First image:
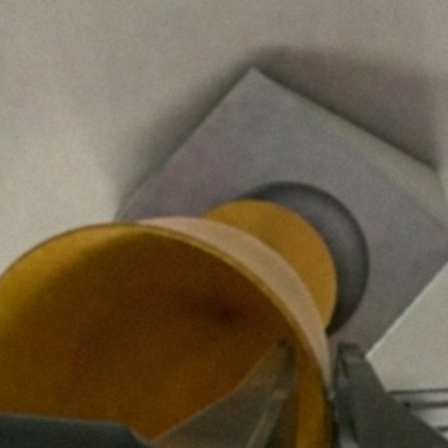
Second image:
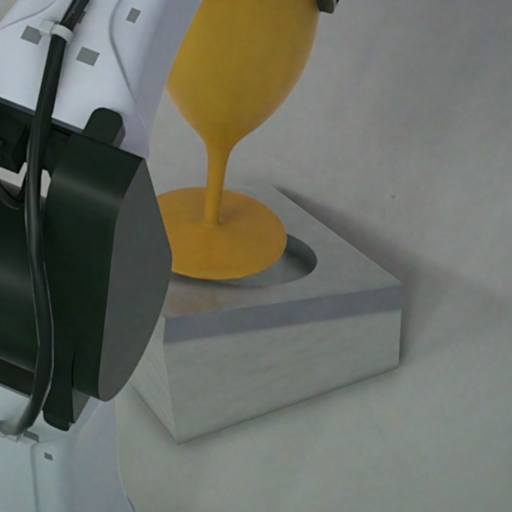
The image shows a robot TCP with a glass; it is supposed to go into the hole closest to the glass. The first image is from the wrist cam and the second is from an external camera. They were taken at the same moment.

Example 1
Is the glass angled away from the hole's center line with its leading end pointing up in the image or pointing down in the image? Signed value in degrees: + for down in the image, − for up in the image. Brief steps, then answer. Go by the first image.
Leading end at (251, 285)
50 mm back along its center line: (230, 308)
If it were straight, that would be at (221, 279)
The difference has a component of 29.1 px down in the image
At about 2.67 px/mm, that's 29.1 / 2.67 = 10.9 mm
Its tail end leans asin(10.9 / 50) = 13° that way, so its leading end points up in the image
Answer: -13
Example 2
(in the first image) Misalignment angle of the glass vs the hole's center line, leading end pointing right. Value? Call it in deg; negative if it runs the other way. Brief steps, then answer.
Leading end at (251, 285)
50 mm back along its center line: (230, 308)
If it were straight, that would be at (221, 279)
The difference has a component of 8.3 px right
At about 2.57 px/mm, that's 8.3 / 2.57 = 3.2 mm
Its tail end leans asin(3.2 / 50) = 4° that way, so its leading end points left
Answer: -4
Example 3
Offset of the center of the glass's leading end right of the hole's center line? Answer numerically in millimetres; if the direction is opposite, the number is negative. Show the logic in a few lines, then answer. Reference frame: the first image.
Leading end at (251, 285), hole at (283, 264)
Gap along the axis ≈ 10.9 mm
Pushed straight in, it lands at (256, 286)
Its miss has a component of 27.2 px left
Scale that way ≈ 2.12 px/mm
Offset = 27.2 / 2.12 = 12.8 mm
Answer: -12.8
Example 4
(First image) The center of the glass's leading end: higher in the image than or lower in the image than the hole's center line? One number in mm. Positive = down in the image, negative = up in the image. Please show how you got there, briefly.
Leading end at (251, 285), hole at (283, 264)
Gap along the axis ≈ 10.9 mm
Pushed straight in, it lands at (256, 286)
Its miss has a component of 22.0 px down in the image
Scale that way ≈ 2.16 px/mm
Offset = 22.0 / 2.16 = 10.2 mm
Answer: 10.2
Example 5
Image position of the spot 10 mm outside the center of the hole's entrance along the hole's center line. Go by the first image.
(279, 262)
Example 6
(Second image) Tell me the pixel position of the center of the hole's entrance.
(238, 252)
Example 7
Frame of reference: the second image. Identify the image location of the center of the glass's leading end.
(209, 234)
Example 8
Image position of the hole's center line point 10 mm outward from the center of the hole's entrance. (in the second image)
(240, 234)
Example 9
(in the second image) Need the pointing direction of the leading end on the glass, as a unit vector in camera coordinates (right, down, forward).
[-0.07, 0.79, 0.61]
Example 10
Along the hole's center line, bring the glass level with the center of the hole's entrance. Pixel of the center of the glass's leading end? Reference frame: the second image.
(207, 254)
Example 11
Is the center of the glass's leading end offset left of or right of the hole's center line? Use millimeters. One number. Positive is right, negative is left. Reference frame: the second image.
-15.2
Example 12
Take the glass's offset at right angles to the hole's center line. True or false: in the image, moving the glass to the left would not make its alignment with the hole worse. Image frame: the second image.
False
